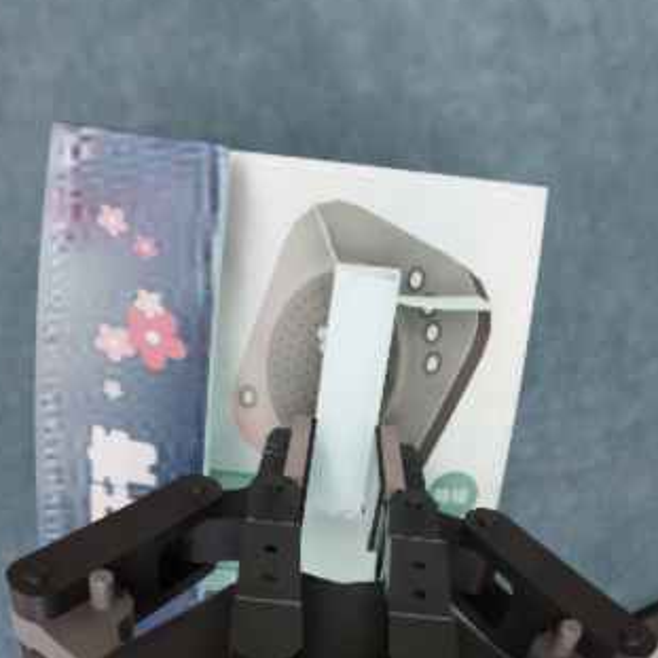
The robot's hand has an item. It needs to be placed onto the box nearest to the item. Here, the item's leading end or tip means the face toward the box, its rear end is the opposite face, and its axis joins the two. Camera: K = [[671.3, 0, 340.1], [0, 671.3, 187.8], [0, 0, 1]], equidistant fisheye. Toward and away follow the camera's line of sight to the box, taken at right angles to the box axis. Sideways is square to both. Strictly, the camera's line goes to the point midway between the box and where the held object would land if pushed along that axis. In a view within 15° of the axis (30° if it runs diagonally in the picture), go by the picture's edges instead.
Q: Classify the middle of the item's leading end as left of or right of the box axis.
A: Left

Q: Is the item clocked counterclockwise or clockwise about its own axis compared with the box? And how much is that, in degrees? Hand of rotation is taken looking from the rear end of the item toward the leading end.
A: Clockwise, 1°

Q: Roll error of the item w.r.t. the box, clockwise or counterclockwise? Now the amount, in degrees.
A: Clockwise, 1°

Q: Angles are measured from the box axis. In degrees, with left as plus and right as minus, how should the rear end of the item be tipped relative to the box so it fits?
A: -7°

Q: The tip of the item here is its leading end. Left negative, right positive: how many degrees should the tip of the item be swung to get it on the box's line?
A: -7°

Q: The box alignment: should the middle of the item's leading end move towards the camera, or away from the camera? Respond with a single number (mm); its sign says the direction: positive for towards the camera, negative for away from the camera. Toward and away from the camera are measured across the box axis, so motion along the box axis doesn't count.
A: -13
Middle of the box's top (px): (366, 406)
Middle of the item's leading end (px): (349, 393)
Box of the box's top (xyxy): [190, 146, 549, 599]
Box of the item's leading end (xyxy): [304, 261, 398, 509]
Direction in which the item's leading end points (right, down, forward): [0.00, -0.02, 1.00]
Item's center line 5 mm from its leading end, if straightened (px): (351, 398)
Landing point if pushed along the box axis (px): (342, 376)
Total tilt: 7°
